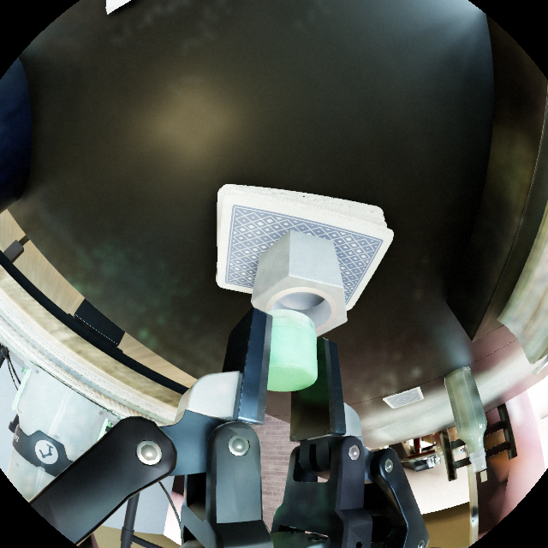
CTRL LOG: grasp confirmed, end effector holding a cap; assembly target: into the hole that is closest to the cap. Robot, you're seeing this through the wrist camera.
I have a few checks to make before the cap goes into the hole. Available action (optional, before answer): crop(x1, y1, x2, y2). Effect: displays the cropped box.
crop(200, 250, 370, 420)
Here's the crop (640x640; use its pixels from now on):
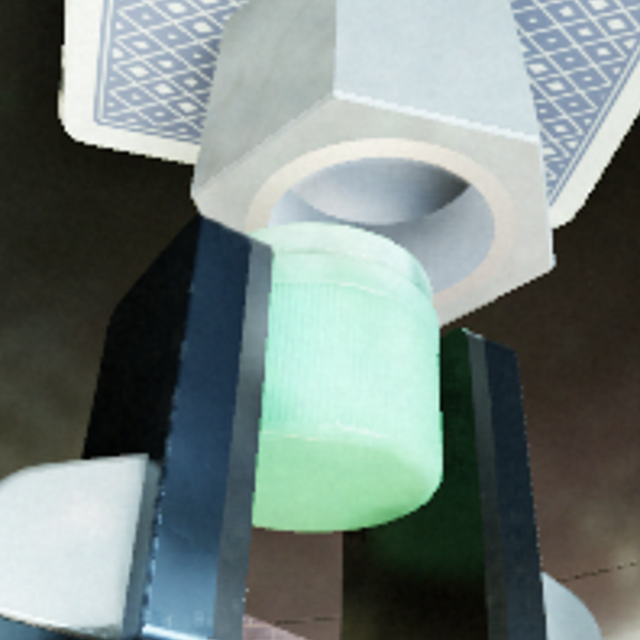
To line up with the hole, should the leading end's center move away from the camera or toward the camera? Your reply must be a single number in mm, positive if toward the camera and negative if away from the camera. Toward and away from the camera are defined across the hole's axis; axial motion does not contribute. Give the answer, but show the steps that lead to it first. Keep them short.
Leading end at x=313, y=296, hole at x=381, y=237
Gap along the axis ≈ 11.0 mm
Pushed straight in, it lands at x=317, y=220
Its miss has a component of 16.1 px toward the camera
Scale that way ≈ 5.57 px/mm
Offset = 16.1 / 5.57 = 2.9 mm
Answer: -2.9
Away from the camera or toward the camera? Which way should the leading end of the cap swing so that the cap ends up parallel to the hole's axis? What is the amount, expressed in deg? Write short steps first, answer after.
If it were straight, the cap would be seen about 54° from end-on
It's seen about 54° from end-on
Its tail end leans 54 - 54 = 0°
Answer: 0 deg
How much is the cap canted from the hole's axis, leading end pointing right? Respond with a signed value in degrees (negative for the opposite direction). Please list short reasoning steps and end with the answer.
Leading end at x=313, y=296
20 mm back along its center line: x=305, y=466
If it were straight, that would be at x=303, y=466
The difference has a component of 2.4 px right
At about 10.79 px/mm, that's 2.4 / 10.79 = 0.2 mm
Its tail end leans asin(0.2 / 20) = 1° that way, so its leading end points left
Answer: -1
